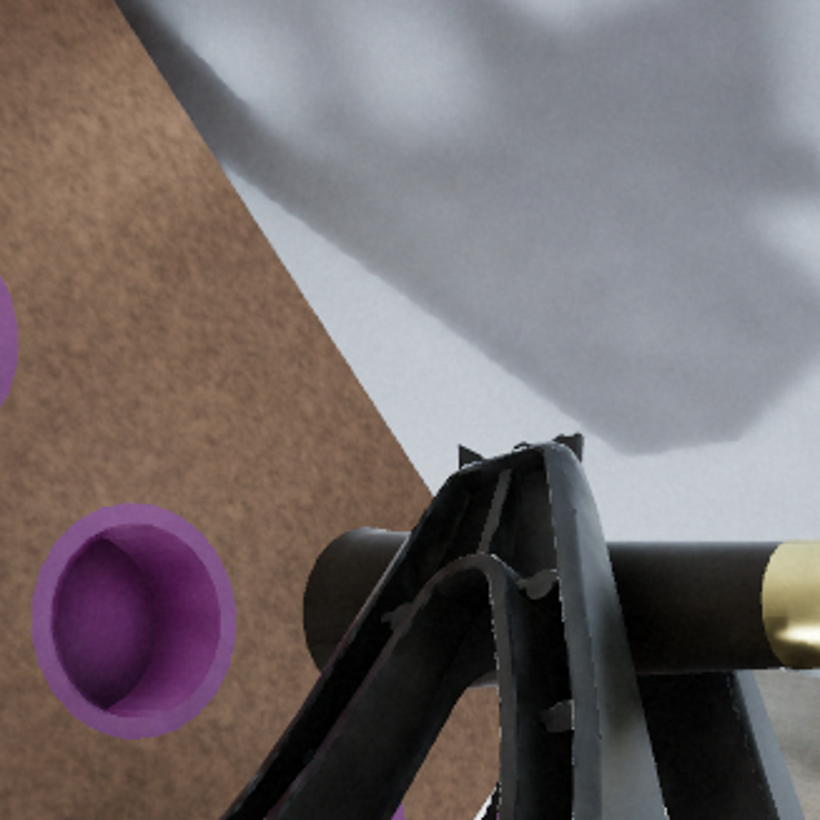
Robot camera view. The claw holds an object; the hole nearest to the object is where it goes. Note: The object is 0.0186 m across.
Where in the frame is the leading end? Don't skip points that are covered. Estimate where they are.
(357, 614)

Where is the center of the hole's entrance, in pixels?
(140, 620)

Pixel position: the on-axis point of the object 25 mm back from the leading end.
(530, 610)

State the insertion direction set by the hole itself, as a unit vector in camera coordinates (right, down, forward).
[-0.74, 0.03, 0.67]

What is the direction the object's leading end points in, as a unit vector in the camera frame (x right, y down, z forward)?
[-0.73, 0.02, 0.68]

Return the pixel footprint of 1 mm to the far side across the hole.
7.0

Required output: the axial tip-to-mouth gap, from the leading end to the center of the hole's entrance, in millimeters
35.0 mm

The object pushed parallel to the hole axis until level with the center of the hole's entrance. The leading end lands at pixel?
(171, 622)

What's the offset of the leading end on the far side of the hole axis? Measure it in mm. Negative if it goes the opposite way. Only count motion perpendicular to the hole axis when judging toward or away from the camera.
+4.5

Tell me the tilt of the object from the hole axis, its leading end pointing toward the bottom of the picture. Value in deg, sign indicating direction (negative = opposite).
-0.6

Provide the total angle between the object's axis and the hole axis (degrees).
0.9 degrees
